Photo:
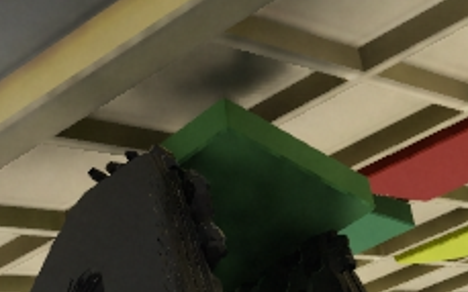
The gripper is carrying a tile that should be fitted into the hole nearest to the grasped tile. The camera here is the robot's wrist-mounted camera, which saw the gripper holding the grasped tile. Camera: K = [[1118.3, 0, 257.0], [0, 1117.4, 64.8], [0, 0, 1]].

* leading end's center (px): [225, 190]
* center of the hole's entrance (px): [204, 107]
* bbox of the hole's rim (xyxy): [52, 39, 350, 160]
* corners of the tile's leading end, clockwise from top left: [77, 203], [223, 94], [371, 178], [227, 269]
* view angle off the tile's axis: 54 degrees
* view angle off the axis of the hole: 68 degrees
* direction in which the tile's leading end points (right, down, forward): [-0.11, -0.74, 0.67]
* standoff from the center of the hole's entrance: 11.5 mm
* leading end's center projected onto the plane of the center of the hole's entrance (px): [206, 106]

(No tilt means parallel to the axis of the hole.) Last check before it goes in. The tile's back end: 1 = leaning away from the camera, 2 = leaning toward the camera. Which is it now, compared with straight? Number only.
2

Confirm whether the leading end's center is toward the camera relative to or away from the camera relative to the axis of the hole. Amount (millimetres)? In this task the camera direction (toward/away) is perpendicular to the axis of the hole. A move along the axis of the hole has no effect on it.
0.0 mm

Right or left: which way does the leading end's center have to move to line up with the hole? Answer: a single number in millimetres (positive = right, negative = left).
-0.2

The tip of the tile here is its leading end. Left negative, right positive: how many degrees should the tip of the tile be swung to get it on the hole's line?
-5°
